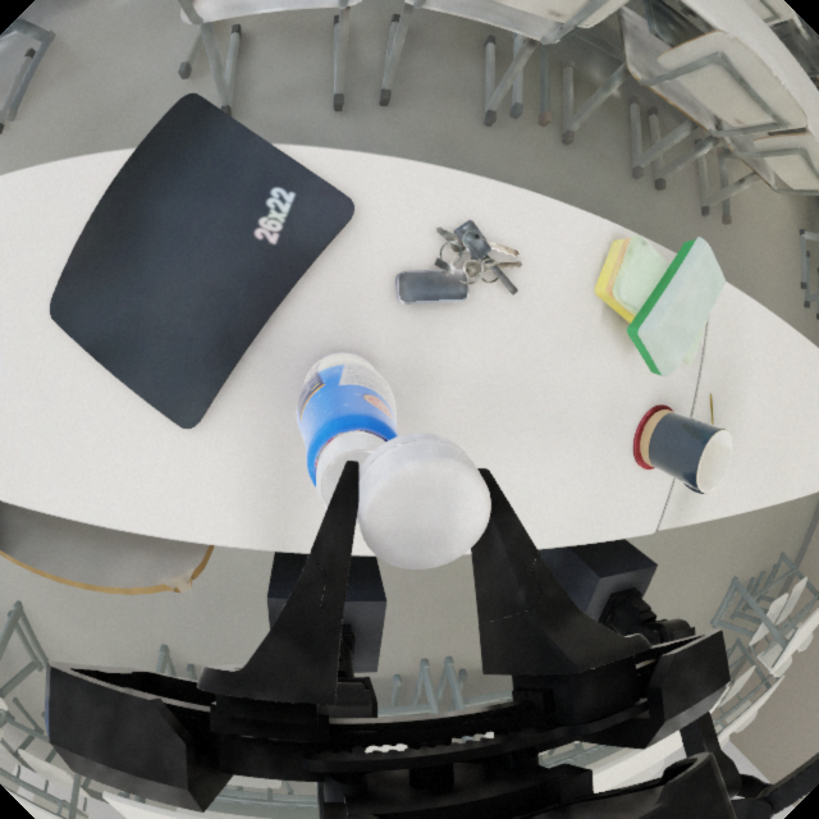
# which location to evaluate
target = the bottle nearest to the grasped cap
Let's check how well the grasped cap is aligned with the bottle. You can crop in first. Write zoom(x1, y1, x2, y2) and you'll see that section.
zoom(280, 350, 540, 610)
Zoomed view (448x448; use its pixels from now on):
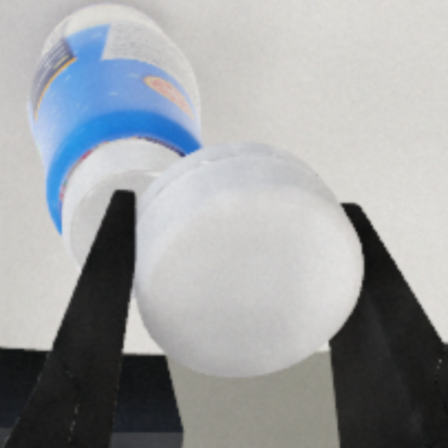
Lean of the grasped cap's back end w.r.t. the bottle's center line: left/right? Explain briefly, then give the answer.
Leading end at (233, 237)
20 mm back along its center line: (255, 293)
If it were straight, that would be at (259, 286)
The difference has a component of 5.4 px left
At about 5.95 px/mm, that's 5.4 / 5.95 = 0.9 mm
Its back end leans asin(0.9 / 20) = 3° that way, so its leading end points right
=> Left
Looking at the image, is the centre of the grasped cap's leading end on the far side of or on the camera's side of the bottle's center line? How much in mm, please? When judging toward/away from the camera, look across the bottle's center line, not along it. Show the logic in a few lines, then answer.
Leading end at (233, 237), bottle at (139, 235)
Gap along the axis ≈ 20.0 mm
Pushed straight on, it lands at (213, 199)
Its miss has a component of 9.9 px towards the camera
Scale that way ≈ 4.09 px/mm
Offset = 9.9 / 4.09 = 2.4 mm
=> Camera's side, 2.4 mm
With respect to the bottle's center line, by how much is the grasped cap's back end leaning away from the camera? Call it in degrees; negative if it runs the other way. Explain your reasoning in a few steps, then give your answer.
If it were straight, the grasped cap would be seen about 28° from end-on
It's seen about 31° from end-on
Its back end leans 31 - 28 = 3° away from the camera, so its leading end points towards the camera
=> 3
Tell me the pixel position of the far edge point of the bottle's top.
(162, 294)
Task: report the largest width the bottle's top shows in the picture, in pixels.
146 px
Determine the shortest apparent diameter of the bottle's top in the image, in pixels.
130 px
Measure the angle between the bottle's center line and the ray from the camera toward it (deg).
25°
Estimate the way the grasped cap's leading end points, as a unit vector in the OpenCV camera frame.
[-0.18, -0.30, 0.94]
